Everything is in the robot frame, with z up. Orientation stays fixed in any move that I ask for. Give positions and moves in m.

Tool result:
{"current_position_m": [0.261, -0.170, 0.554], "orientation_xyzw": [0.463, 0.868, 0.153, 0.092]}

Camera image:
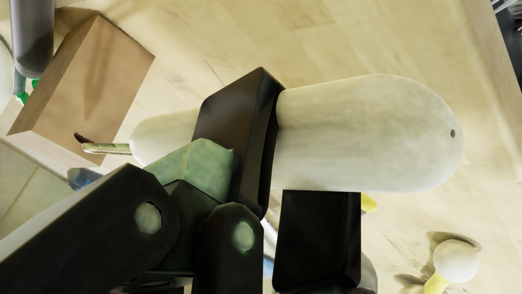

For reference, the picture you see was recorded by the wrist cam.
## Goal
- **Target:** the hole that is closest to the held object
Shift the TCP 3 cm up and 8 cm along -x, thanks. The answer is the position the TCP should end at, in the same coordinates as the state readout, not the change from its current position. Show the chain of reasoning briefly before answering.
Now at [0.261, -0.170, 0.554]
Move by [-0.080, 0.000, 0.030]
x: 0.261 - 0.080 = 0.181
y: -0.170 + 0.000 = -0.170
z: 0.554 + 0.030 = 0.584
Answer: [0.181, -0.170, 0.584]
